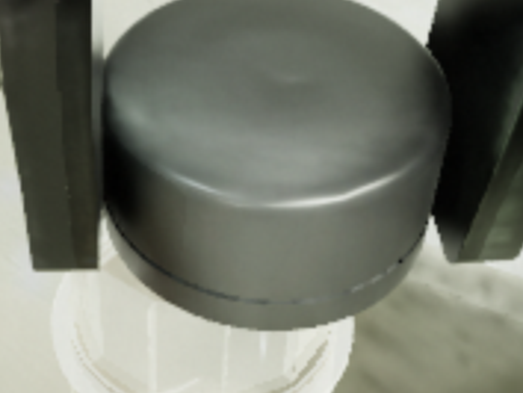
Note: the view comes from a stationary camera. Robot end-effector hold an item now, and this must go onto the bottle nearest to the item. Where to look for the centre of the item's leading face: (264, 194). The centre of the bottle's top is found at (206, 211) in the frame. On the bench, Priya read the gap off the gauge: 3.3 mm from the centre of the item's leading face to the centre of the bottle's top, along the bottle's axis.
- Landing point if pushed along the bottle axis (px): (262, 216)
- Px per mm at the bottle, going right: 8.2
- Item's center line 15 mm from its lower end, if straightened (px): (272, 88)
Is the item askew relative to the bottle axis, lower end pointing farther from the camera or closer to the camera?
Farther
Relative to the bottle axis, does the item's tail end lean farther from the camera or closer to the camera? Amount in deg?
Closer, 5°
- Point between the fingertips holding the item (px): (266, 204)
